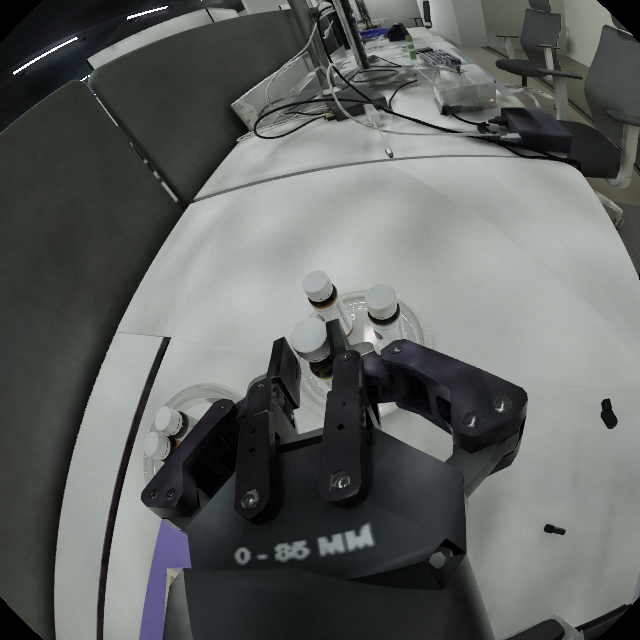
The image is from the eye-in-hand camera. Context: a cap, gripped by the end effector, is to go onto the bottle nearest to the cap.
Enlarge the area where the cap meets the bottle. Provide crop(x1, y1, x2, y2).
crop(280, 320, 380, 420)
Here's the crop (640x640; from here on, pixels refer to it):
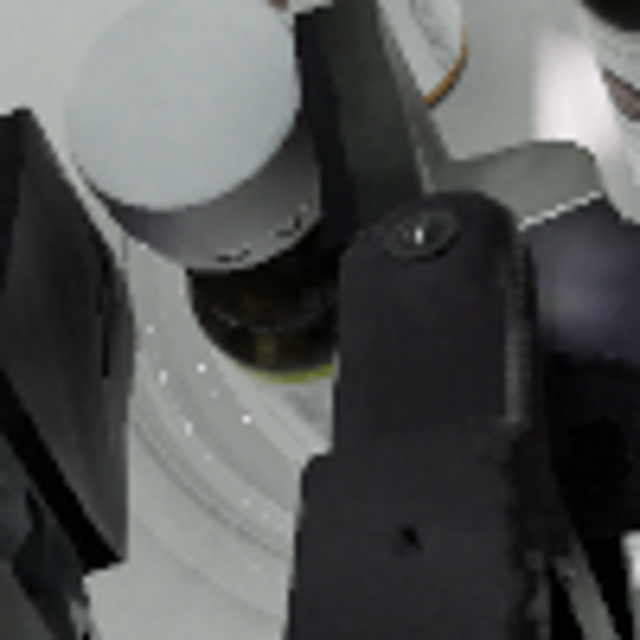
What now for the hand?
Shift the cap 6.8 mm to the left and 7.2 mm toward the top of the picture. Then push it straight on.
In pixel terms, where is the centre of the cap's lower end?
(230, 164)
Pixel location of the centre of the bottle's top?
(261, 231)
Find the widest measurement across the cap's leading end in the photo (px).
232 px
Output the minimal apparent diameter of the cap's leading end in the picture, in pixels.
195 px
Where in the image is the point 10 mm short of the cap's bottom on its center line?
(193, 112)
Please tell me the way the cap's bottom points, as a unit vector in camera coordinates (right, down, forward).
[0.29, 0.51, 0.81]
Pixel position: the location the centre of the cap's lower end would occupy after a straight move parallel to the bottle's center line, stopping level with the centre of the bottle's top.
(325, 286)
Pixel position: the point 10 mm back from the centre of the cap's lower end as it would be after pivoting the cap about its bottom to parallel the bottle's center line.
(190, 113)
